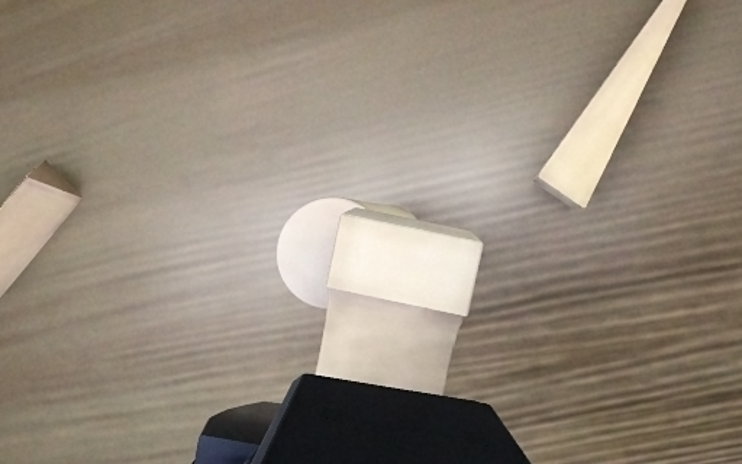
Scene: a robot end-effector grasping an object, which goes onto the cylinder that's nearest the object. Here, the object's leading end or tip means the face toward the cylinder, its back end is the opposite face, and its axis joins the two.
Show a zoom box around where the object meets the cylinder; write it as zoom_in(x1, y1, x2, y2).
zoom_in(230, 94, 600, 464)
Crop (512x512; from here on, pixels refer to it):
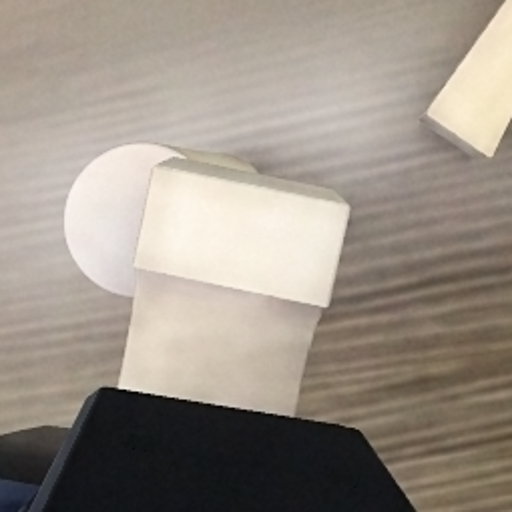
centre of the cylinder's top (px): [138, 220]
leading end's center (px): [216, 343]
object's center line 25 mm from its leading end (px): [210, 384]
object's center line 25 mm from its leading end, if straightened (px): [189, 376]
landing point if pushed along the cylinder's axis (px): [221, 336]
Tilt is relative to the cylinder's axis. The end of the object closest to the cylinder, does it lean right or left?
It leans left.
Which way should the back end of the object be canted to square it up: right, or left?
It should be canted left.
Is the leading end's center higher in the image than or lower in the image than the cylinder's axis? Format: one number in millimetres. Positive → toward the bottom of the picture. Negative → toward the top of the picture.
21
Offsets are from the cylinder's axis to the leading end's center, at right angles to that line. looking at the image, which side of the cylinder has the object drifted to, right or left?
right
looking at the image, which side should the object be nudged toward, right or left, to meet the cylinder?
left
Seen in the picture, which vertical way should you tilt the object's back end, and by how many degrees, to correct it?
Up, 3°
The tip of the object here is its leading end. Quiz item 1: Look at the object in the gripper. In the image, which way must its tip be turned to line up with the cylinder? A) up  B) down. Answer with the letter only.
B
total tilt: 7°
